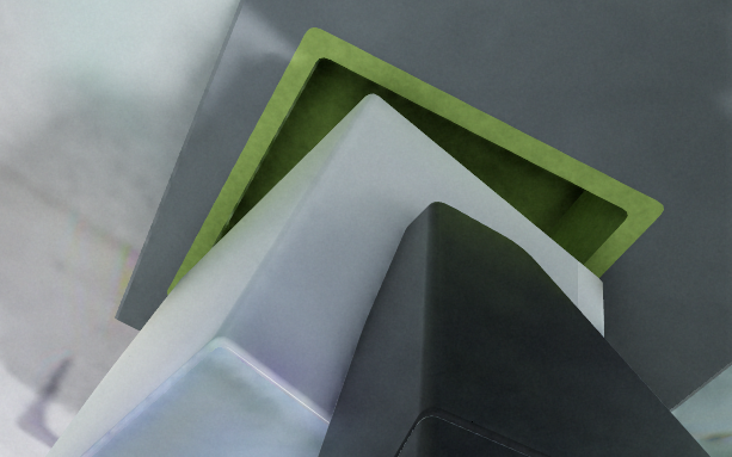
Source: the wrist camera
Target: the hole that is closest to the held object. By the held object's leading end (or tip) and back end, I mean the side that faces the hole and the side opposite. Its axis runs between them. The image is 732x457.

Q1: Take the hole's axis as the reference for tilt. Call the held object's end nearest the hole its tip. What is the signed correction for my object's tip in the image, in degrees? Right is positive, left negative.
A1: -2°
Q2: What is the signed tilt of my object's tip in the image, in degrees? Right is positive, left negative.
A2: 2°
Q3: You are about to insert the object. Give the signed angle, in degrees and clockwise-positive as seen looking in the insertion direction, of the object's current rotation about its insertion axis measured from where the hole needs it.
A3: +12°
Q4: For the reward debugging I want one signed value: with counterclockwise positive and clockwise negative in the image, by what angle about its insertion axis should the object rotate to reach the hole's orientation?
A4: 12°
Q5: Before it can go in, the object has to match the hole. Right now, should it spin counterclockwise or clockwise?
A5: counterclockwise
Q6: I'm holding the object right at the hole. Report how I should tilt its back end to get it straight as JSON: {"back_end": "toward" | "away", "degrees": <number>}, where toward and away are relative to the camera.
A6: {"back_end": "away", "degrees": 6}
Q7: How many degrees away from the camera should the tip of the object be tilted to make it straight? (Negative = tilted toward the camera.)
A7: -6°
